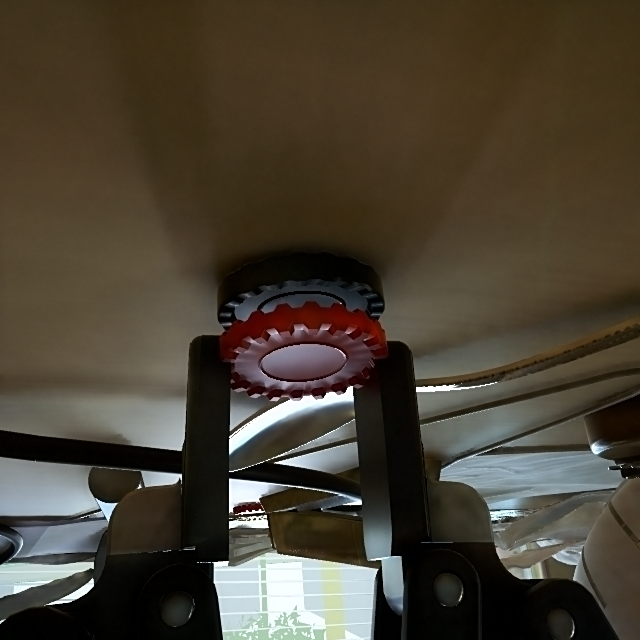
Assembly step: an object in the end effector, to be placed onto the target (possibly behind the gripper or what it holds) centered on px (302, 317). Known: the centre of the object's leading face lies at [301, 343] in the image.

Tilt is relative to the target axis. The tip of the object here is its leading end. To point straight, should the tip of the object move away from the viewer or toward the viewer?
toward
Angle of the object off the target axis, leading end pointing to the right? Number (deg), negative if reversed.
-1
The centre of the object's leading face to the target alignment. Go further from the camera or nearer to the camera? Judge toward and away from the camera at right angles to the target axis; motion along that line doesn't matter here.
nearer
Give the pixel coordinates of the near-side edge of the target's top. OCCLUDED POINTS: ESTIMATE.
[299, 280]
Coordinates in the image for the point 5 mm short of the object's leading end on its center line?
[303, 367]
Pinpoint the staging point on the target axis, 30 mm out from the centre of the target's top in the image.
[313, 478]
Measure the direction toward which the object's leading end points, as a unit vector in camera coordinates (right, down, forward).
[-0.09, -0.87, 0.49]
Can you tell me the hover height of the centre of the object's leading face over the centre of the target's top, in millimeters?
4.7
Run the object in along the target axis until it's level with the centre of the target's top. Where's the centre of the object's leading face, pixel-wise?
[300, 321]
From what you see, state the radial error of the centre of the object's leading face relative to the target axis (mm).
1.8
